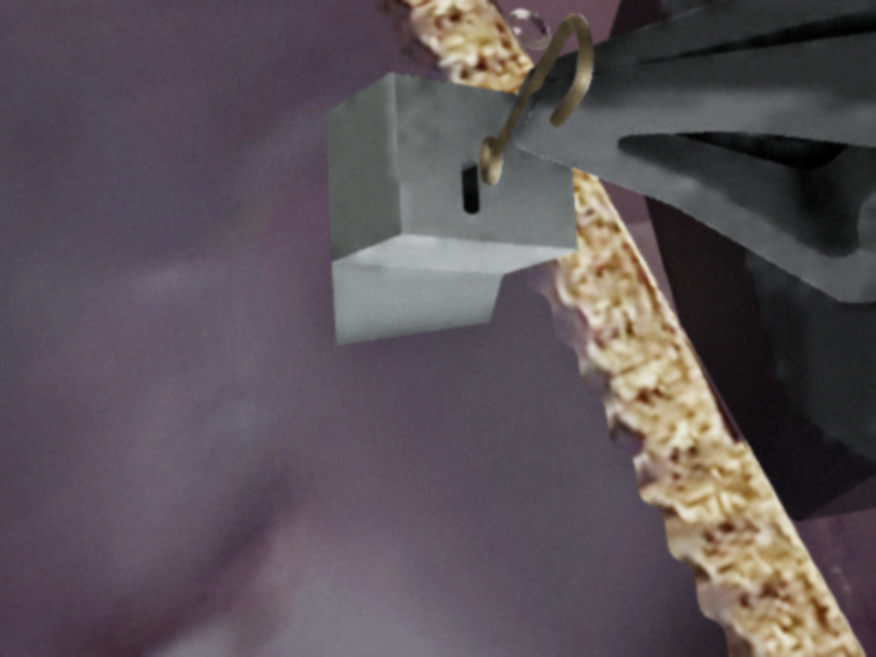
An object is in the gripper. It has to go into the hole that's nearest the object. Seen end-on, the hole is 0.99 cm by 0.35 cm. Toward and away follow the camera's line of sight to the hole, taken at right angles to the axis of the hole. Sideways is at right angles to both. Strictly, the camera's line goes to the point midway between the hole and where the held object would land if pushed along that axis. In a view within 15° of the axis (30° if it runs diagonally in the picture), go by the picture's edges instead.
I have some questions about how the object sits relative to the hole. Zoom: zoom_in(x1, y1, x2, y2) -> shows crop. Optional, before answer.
zoom_in(440, 0, 690, 250)
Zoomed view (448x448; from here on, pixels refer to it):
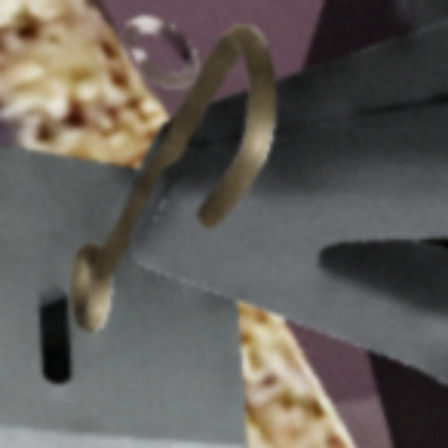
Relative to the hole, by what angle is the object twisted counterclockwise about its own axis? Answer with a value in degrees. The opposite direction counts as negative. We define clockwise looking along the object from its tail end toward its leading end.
-1
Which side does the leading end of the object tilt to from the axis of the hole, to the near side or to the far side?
far side
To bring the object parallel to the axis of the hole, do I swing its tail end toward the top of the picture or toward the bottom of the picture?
down
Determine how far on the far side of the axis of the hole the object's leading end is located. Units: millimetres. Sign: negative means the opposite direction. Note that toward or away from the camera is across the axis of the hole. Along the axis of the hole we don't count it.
-1.1
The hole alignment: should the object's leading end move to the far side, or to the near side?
far side
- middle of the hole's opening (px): (54, 334)
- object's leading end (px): (78, 306)
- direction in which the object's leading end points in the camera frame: [-0.23, 0.29, 0.93]
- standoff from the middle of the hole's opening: 6.6 mm
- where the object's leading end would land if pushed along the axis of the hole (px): (39, 323)
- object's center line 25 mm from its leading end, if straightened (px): (247, 232)
